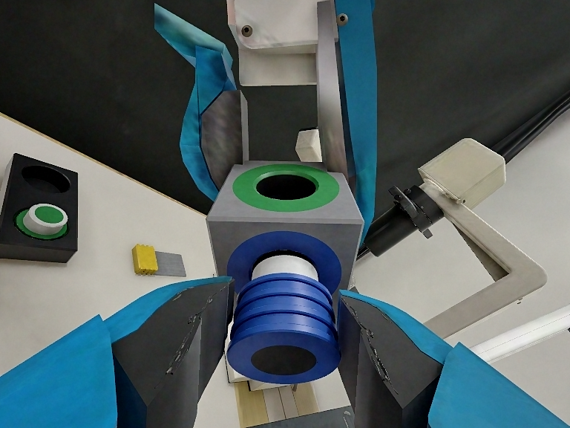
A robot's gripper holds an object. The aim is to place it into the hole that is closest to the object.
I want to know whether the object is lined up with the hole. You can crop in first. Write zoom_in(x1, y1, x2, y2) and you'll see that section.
zoom_in(170, 180, 390, 400)
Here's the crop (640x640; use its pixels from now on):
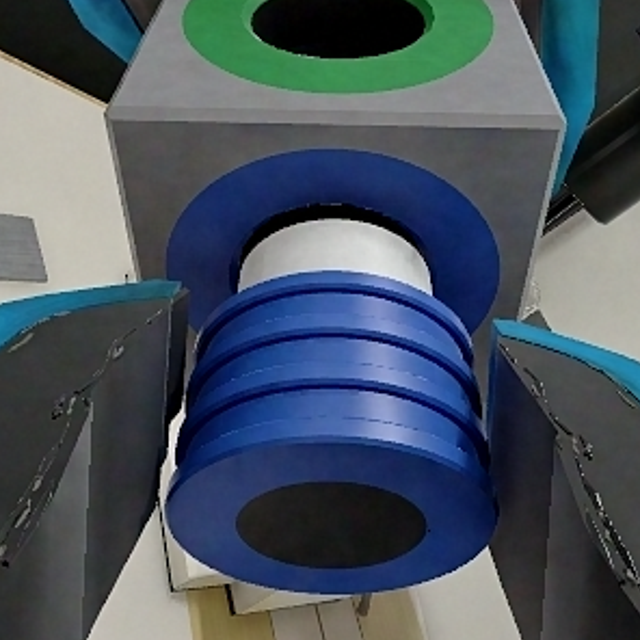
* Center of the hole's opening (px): [332, 281]
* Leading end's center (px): [334, 282]
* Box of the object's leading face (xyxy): [240, 214, 429, 340]
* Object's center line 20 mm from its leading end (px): [333, 390]
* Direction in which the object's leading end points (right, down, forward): [0.01, -0.59, 0.81]
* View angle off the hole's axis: 47°
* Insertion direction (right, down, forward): [0.02, -0.55, 0.84]
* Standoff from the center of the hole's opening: 2.7 mm
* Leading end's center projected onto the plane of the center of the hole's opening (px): [335, 270]
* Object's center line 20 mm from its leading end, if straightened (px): [332, 386]
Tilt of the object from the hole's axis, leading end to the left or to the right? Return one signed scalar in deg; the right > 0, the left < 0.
0
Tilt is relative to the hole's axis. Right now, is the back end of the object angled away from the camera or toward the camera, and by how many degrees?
Away from the camera, 3 degrees
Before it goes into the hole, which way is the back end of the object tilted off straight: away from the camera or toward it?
The back end is tilted 3° away from the camera.
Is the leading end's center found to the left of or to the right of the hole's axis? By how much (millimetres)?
0.5 mm right
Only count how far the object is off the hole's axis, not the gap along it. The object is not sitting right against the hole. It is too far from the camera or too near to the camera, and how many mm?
Too near to the camera, by 2.6 mm.
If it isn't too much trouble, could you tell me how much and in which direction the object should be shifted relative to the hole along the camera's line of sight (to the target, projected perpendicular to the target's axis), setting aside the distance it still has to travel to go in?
2.6 mm away from the camera
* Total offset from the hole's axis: 2.7 mm
